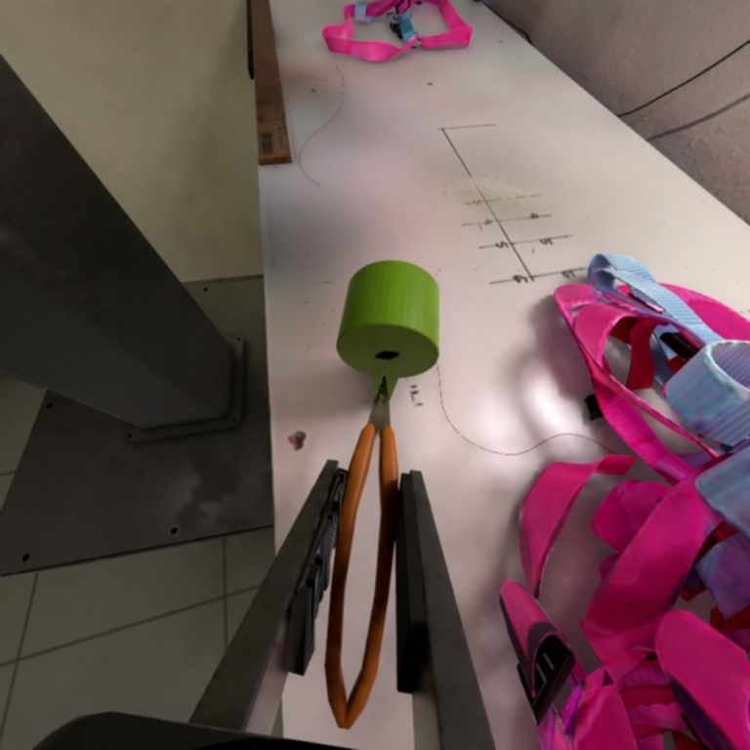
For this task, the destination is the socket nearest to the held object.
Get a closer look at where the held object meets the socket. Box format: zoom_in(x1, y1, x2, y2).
zoom_in(330, 310, 440, 420)
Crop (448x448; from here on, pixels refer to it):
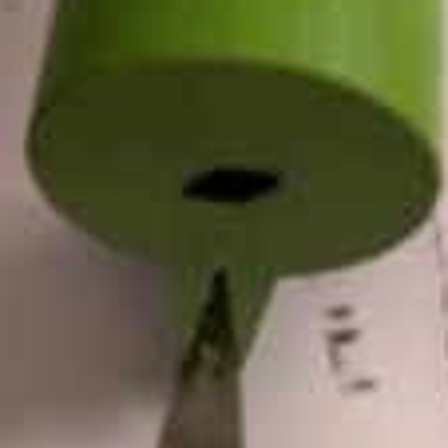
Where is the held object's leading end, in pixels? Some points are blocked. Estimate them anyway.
(222, 259)
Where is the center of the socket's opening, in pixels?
(230, 186)
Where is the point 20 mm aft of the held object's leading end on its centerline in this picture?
(204, 420)
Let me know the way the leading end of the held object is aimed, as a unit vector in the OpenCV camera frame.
[0.11, -0.83, 0.55]
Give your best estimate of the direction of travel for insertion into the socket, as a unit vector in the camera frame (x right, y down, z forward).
[0.11, -0.88, 0.45]
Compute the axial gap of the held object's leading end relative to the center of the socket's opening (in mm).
4.8 mm
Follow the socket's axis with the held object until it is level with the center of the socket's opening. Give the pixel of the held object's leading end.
(226, 222)
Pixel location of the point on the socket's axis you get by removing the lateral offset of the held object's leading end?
(226, 224)
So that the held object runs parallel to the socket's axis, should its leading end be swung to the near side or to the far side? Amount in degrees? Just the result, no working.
Near side, 7°
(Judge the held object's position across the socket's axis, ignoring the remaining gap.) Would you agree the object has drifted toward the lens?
No
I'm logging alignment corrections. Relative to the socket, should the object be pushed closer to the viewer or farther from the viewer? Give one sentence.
It should be pushed closer to the viewer.
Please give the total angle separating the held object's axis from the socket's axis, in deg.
7°
